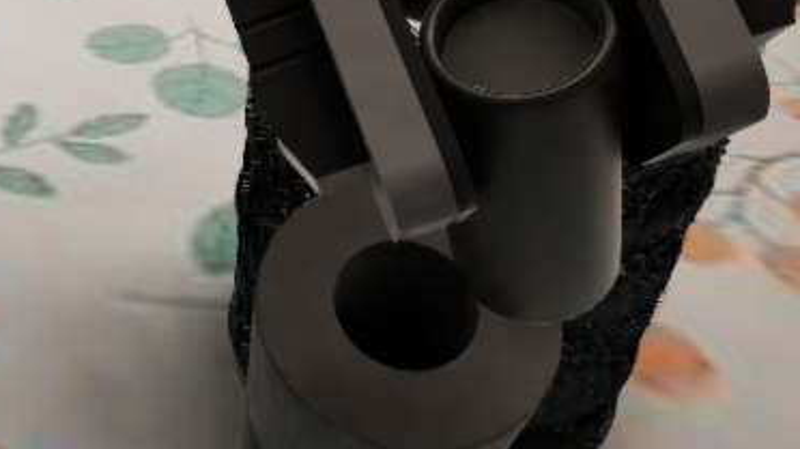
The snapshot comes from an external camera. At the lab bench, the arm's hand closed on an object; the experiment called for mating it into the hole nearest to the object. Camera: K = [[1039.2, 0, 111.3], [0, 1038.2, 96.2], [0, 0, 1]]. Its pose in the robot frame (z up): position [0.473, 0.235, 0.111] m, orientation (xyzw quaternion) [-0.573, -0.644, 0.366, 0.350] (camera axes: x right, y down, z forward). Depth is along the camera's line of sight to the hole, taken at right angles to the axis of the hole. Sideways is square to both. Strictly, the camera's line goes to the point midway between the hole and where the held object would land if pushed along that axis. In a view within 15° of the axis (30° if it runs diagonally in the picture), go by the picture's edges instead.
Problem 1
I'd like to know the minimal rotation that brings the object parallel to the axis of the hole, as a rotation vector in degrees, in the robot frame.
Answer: [-14, 0, 7]

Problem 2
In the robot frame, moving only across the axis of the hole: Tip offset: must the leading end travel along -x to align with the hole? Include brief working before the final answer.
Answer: Move right ≈ -10.9 mm, along [0.41, 0.91, -0.13]
Move farther from the camera ≈ -3.4 mm, along [-0.81, 0.42, 0.40]
x: -10.9 × 0.41 + -3.4 × -0.81 = -1.7 mm
Final answer: yes

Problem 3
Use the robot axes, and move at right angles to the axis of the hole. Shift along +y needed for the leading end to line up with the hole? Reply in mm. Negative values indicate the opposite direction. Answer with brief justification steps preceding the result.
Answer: Move right ≈ -10.9 mm, along [0.41, 0.91, -0.13]
Move farther from the camera ≈ -3.4 mm, along [-0.81, 0.42, 0.40]
y: -10.9 × 0.91 + -3.4 × 0.42 = -11.3 mm
Final answer: -11.3

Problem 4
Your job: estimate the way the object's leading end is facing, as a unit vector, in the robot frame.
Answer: [-0.39, 0.33, -0.86]
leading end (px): [533, 252]
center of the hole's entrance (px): [405, 303]
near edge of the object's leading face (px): [508, 319]
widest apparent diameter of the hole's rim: 149 px
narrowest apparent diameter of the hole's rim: 125 px
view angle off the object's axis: 28°
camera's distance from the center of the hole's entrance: 14.0 cm
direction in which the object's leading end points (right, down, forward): [0.34, 0.59, 0.73]
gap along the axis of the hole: 17.6 mm
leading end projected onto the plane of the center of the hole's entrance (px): [498, 319]
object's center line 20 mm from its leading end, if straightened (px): [585, 154]
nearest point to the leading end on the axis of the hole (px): [428, 235]
